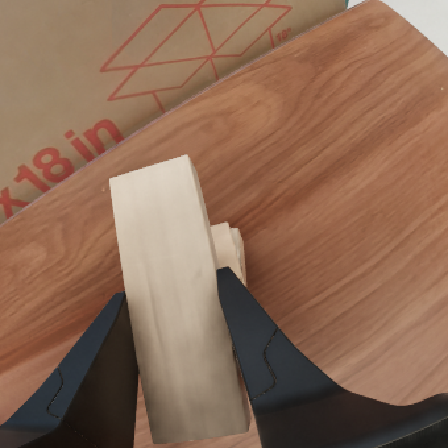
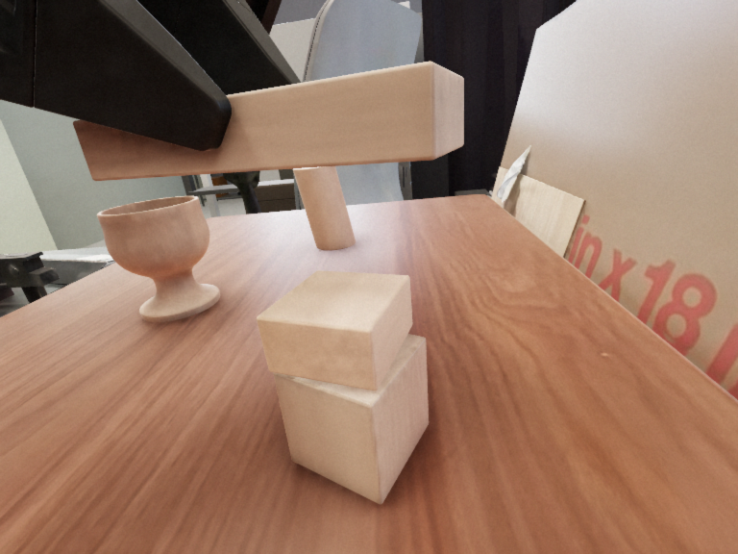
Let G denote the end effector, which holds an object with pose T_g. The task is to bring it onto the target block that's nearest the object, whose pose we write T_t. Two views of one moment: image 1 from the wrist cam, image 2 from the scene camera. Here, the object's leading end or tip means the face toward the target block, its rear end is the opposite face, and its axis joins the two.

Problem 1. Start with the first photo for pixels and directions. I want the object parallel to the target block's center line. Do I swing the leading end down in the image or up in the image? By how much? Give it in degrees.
0°
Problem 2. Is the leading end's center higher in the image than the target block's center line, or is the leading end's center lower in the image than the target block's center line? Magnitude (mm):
18 mm lower
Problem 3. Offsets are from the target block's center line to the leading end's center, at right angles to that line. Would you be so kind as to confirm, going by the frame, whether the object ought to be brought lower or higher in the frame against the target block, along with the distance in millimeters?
Higher, 18 mm
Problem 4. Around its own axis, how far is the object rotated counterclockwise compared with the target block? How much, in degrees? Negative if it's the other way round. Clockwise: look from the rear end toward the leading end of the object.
0
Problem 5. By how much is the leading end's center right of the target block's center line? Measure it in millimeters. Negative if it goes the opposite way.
-2
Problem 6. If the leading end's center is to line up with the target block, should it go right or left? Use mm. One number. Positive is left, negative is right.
-2
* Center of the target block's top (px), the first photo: (203, 260)
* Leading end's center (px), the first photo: (183, 299)
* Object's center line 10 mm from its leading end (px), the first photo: (175, 298)
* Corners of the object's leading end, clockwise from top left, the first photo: (124, 192), (196, 170), (251, 419), (165, 431)
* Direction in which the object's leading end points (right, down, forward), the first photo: [0.29, 0.33, 0.90]
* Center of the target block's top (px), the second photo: (337, 293)
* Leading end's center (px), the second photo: (267, 165)
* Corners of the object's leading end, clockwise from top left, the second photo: (91, 181), (182, 167), (464, 146), (436, 160)
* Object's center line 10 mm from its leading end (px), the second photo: (259, 120)
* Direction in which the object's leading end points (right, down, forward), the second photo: [0.09, 0.92, 0.37]
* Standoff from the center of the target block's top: 31 mm
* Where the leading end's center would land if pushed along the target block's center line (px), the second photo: (290, 280)
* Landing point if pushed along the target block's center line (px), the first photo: (199, 303)
